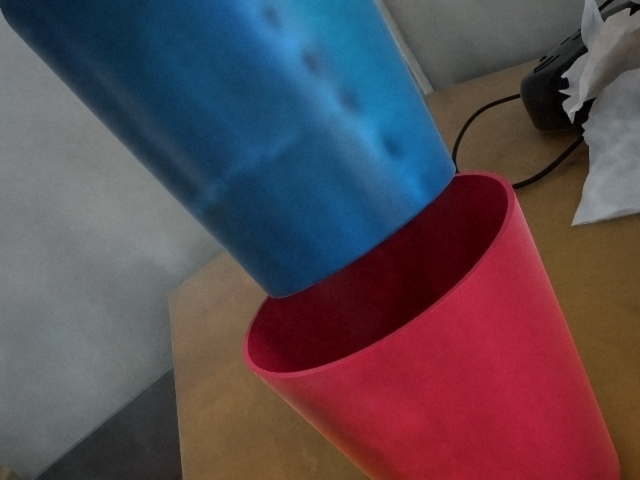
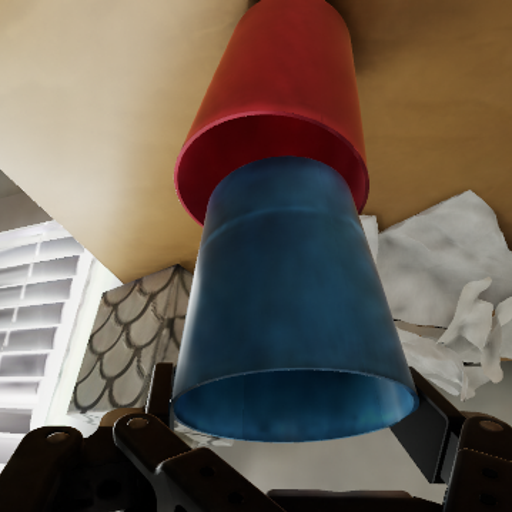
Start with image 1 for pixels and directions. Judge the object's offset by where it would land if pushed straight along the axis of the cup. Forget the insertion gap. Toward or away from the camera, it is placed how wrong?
Too far away from the camera

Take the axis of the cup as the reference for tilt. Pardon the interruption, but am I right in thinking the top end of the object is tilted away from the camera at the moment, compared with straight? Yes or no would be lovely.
Yes

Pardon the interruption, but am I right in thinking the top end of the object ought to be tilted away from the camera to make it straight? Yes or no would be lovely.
No

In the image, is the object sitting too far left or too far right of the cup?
Right
